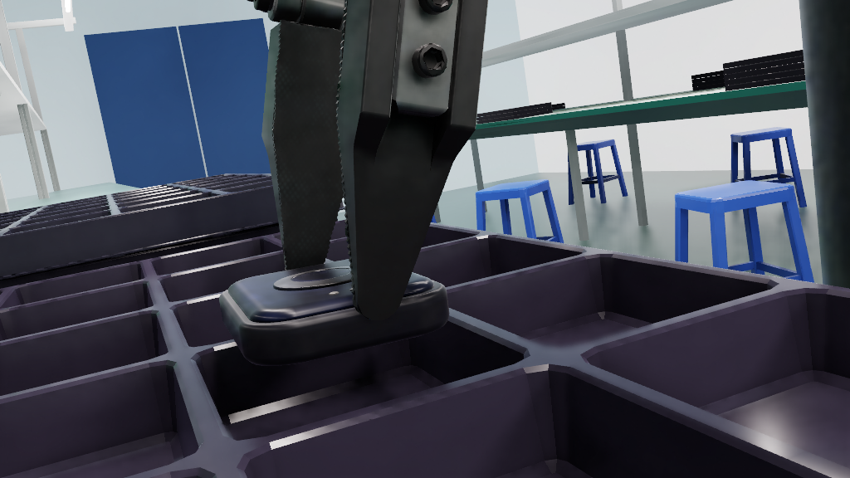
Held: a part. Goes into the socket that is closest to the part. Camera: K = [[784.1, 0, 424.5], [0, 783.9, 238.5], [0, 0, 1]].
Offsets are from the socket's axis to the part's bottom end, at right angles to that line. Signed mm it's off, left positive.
1.5 mm
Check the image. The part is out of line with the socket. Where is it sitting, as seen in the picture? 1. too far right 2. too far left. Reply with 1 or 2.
2
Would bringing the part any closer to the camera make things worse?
Yes
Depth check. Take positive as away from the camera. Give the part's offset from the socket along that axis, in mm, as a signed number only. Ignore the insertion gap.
-2.2
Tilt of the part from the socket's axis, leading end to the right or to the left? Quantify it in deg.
2° left
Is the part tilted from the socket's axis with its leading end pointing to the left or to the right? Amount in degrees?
2° left
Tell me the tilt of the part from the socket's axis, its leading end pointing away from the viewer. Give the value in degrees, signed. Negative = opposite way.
0
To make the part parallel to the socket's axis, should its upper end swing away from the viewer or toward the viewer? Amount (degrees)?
0°
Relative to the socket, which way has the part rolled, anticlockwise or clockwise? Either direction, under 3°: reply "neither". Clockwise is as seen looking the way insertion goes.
neither
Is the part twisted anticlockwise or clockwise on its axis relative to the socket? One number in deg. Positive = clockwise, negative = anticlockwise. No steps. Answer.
1
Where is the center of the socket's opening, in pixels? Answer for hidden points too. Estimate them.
[342, 354]
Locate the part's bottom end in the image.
[329, 325]
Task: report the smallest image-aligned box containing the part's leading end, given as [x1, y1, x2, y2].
[225, 293, 446, 370]
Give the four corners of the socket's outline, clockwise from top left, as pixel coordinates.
[189, 353], [409, 299], [540, 355], [230, 445]
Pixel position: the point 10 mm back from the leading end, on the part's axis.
[322, 278]
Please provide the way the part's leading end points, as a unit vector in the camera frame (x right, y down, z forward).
[0.13, 0.98, 0.13]
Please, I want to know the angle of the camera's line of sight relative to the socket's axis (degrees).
74
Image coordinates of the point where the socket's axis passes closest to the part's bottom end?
[336, 321]
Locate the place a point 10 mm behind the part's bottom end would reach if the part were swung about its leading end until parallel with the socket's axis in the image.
[321, 278]
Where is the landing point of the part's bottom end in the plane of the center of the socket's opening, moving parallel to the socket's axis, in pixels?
[335, 358]
